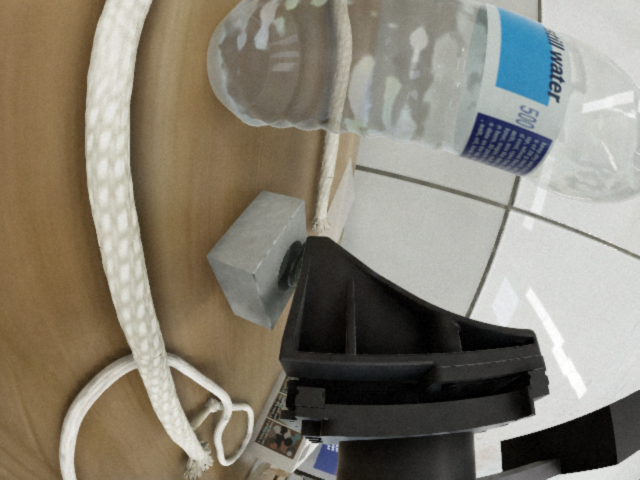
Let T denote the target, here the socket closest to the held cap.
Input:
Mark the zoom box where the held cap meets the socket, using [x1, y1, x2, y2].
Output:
[230, 200, 360, 330]
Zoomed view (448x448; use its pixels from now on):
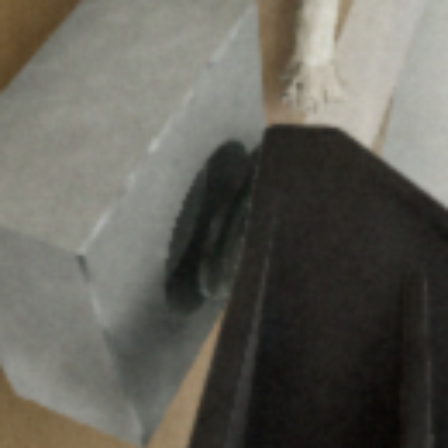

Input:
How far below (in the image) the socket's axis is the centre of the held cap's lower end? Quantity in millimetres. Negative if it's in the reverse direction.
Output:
-4.5

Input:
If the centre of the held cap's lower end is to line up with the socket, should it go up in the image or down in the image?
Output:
Down

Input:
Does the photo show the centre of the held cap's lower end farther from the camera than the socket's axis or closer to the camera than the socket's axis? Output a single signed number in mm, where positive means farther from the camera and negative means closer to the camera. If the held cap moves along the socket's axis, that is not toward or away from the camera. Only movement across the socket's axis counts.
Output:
+1.7

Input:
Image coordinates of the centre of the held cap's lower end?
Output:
[245, 212]

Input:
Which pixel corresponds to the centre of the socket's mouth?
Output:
[209, 229]

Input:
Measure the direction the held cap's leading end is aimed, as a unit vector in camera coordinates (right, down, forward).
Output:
[-0.89, -0.38, 0.26]

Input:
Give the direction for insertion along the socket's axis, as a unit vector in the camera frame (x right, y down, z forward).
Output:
[-0.93, -0.26, 0.27]

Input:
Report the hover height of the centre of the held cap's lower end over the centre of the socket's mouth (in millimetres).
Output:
4.6 mm

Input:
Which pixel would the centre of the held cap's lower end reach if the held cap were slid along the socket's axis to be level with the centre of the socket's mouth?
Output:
[221, 204]
